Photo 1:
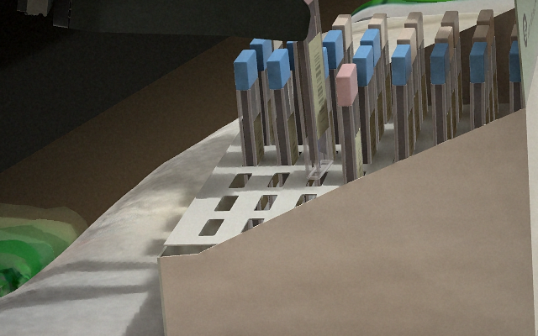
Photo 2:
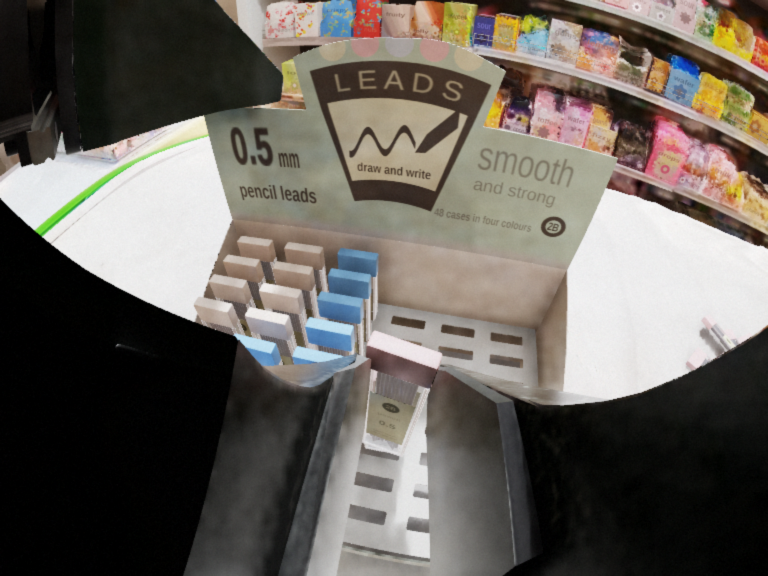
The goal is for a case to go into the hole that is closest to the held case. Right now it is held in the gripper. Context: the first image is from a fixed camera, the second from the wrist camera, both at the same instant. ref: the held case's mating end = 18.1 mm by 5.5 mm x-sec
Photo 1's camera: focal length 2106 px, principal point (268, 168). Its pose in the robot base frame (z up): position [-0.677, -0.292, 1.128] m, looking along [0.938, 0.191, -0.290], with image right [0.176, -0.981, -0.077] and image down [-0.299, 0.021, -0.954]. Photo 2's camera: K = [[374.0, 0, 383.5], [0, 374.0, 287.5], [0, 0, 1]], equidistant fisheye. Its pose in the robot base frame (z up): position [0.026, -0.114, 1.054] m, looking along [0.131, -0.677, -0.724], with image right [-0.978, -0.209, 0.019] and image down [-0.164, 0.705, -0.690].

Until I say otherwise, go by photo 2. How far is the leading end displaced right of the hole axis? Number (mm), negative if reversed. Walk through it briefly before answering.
Leading end at (383, 444), hole at (378, 450)
Gap along the axis ≈ 3.6 mm
Pushed straight in, it lands at (383, 447)
Its miss has a component of 4.4 px right
Scale that way ≈ 2.41 px/mm
Offset = 4.4 / 2.41 = 1.8 mm
Answer: 1.8

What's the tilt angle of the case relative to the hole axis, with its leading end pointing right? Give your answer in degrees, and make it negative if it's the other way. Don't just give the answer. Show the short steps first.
Leading end at (383, 444)
50 mm back along its center line: (395, 391)
If it were straight, that would be at (386, 387)
The difference has a component of 9.1 px right
At about 3.41 px/mm, that's 9.1 / 3.41 = 2.7 mm
Its top leans asin(2.7 / 50) = 3° that way, so its leading end points left
Answer: -3

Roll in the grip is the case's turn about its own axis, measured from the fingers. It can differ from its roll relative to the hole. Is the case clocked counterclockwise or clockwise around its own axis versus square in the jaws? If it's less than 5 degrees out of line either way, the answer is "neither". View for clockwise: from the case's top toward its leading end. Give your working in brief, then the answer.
Across its leading end, its midline runs from (362, 436) to (404, 451)
Square in the fingers, that would run from (361, 441) to (405, 446)
So it's rolled about 15° clockwise
Answer: Clockwise

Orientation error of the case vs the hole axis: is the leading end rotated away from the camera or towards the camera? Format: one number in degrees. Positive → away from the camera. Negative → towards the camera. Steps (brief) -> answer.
If it were straight, the case would be seen about 20° from end-on
It's seen about 19° from end-on
Its top leans 20 - 19 = 1° towards the camera, so its leading end points away from the camera
Answer: 1

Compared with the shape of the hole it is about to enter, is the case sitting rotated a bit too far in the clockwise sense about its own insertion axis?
Yes

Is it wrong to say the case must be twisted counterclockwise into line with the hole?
No

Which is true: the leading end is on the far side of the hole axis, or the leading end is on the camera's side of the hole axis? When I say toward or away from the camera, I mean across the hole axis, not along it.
Far side

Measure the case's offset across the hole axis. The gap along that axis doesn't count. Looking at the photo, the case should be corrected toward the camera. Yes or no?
Yes

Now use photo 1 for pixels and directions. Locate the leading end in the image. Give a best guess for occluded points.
(320, 170)

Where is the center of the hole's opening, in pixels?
(316, 179)

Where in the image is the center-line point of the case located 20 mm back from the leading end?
(315, 118)

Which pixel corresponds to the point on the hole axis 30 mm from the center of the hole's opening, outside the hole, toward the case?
(310, 99)

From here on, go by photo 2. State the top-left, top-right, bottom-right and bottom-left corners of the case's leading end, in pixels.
(365, 431), (406, 446), (402, 457), (360, 442)

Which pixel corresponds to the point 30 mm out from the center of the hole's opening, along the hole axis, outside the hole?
(379, 423)

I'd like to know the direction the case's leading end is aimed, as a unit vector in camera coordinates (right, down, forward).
[-0.07, 0.67, 0.74]

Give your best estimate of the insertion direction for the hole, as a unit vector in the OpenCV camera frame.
[-0.02, 0.69, 0.72]

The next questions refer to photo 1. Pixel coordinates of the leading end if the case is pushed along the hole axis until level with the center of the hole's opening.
(321, 180)
